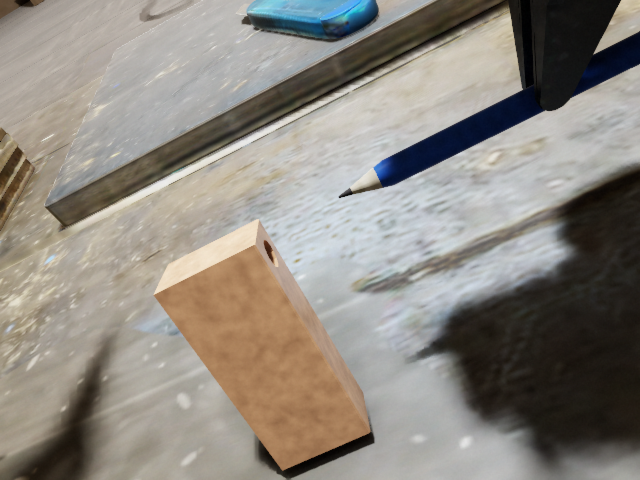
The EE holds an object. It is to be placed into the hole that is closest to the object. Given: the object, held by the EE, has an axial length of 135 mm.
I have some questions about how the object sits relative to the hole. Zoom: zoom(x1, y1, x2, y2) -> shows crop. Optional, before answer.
zoom(230, 80, 460, 310)
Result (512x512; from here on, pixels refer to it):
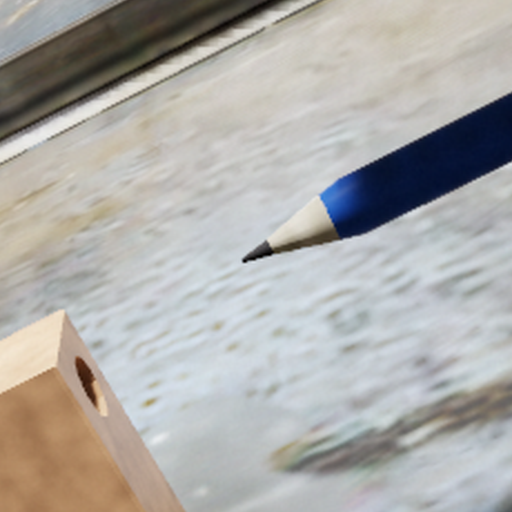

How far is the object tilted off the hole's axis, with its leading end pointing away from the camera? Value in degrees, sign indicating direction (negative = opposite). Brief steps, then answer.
If it were straight, the object would be seen about 86° from end-on
It's seen about 87° from end-on
Its tail end leans 87 - 86 = 1° further from the camera, so its leading end points nearer to the camera
Answer: -1

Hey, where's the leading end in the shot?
(242, 261)

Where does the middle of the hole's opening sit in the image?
(91, 386)

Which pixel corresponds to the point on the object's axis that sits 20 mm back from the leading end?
(388, 188)

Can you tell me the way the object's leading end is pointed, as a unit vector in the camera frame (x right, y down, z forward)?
[-0.89, 0.44, 0.12]

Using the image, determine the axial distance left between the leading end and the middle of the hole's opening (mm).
24.1

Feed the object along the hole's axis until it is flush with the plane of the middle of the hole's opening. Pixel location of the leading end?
(72, 346)

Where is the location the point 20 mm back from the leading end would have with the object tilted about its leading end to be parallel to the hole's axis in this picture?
(388, 187)
